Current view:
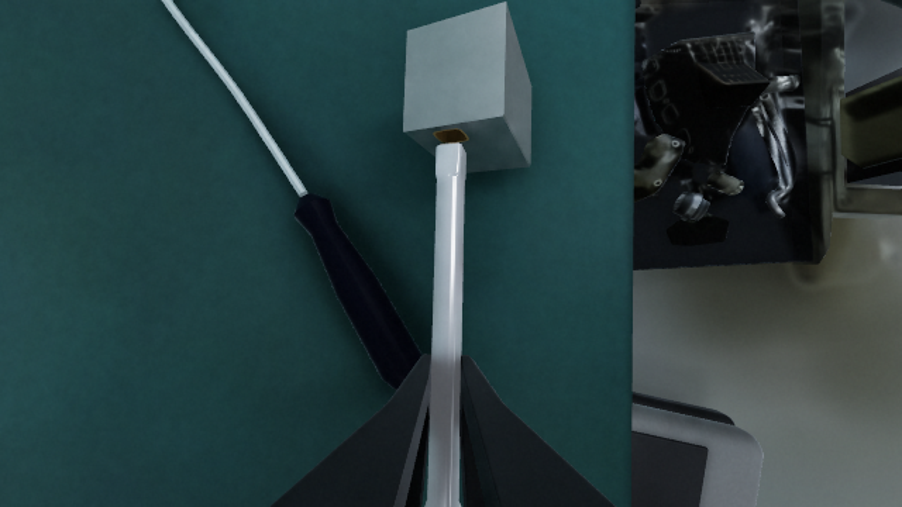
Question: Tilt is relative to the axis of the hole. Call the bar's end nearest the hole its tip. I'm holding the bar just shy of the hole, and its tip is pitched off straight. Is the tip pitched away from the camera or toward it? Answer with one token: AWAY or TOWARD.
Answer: AWAY

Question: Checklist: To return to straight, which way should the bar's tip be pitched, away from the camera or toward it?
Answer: The tip should be pitched 4° toward the camera.

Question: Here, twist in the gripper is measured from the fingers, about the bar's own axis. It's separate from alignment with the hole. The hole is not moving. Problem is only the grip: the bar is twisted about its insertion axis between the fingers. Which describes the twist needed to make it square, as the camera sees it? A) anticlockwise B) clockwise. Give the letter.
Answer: B

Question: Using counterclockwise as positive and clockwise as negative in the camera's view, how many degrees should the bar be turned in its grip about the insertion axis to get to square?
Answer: -17°

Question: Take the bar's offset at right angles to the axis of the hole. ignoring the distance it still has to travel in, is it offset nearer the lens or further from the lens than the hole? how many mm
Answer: nearer the lens, 8.2 mm

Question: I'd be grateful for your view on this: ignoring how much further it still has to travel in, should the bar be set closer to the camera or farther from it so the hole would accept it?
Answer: farther

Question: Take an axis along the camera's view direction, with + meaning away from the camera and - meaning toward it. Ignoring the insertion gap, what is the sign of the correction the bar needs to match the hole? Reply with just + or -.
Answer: +
